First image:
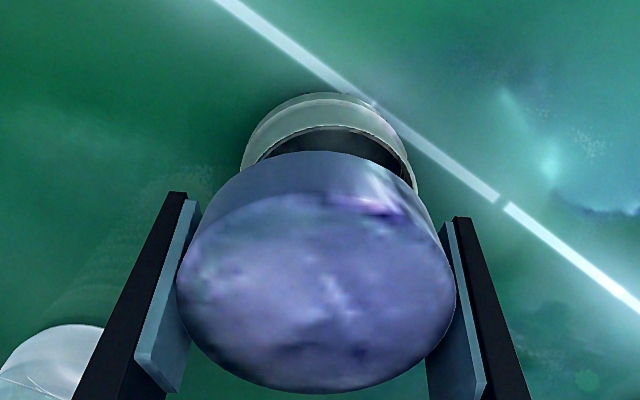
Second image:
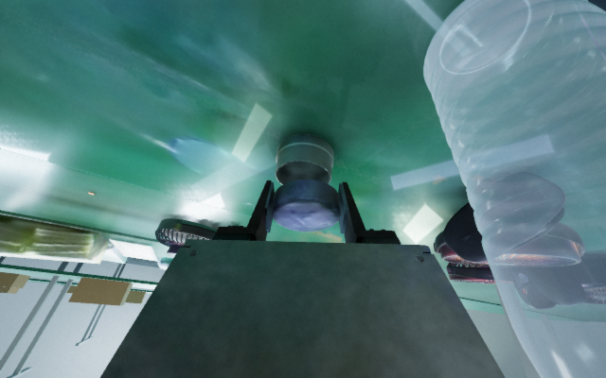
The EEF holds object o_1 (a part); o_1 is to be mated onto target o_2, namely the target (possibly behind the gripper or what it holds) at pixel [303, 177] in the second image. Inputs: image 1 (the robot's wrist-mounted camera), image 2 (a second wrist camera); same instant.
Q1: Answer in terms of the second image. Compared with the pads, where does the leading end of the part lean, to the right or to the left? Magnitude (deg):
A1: 0.0 degrees
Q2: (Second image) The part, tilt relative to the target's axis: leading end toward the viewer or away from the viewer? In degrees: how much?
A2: Away, 5.2 degrees
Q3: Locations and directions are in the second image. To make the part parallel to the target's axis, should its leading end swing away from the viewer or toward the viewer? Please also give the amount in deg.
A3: Toward, 5.2 degrees
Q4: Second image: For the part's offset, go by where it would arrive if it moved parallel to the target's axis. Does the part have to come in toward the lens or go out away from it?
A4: out
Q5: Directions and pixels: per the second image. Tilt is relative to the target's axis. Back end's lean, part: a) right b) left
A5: a
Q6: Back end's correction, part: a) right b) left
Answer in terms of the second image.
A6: b
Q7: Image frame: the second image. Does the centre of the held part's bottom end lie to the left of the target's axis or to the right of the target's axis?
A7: Right
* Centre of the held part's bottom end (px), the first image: (316, 257)
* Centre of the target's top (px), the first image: (328, 209)
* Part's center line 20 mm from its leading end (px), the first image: (315, 316)
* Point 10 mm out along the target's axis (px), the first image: (331, 225)
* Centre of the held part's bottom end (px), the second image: (306, 199)
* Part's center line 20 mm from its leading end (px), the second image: (306, 217)
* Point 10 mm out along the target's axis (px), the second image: (302, 185)
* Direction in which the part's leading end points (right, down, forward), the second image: [0.03, -0.81, 0.58]
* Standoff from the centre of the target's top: 25 mm
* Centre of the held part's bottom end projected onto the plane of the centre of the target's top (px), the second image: (308, 177)
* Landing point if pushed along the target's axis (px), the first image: (313, 210)
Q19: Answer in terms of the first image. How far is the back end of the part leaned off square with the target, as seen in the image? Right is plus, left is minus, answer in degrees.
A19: -3.7°
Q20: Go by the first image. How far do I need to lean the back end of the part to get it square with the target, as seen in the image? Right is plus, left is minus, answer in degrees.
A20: 3.7°
